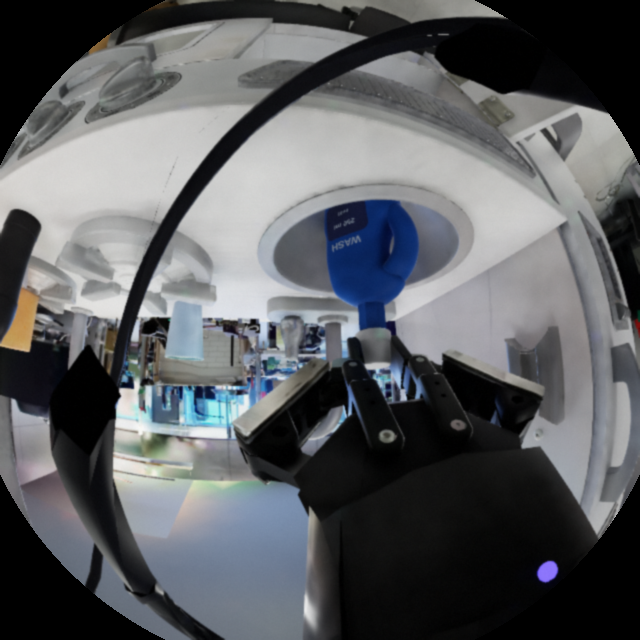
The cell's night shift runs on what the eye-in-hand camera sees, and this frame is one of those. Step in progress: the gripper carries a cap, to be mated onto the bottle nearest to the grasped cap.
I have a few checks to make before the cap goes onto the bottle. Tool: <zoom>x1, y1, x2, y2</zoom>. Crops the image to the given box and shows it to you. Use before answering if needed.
<zoom>310, 290, 410, 390</zoom>
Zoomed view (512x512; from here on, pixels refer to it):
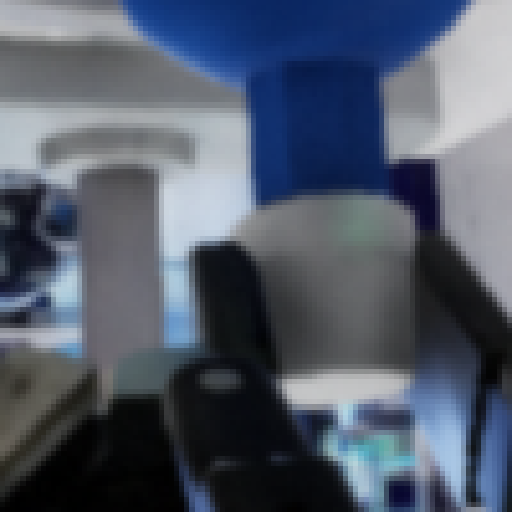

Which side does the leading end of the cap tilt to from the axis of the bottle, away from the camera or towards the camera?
Away

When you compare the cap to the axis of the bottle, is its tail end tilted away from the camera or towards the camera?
Towards

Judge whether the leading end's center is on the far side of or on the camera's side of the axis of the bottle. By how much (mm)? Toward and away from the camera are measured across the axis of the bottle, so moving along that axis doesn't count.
Unclear from this view: somewhere between 11 mm to the camera's side and 5 mm to the far side. A closer look or another angle would help.

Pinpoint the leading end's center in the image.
(321, 226)

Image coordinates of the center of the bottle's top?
(322, 206)

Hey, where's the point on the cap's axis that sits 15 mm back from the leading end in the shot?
(330, 333)

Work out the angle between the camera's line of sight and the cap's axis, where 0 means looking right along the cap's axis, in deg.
70

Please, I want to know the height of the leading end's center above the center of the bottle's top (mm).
3

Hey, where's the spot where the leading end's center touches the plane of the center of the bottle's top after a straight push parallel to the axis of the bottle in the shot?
(319, 203)

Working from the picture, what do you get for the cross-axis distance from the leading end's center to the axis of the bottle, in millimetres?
2
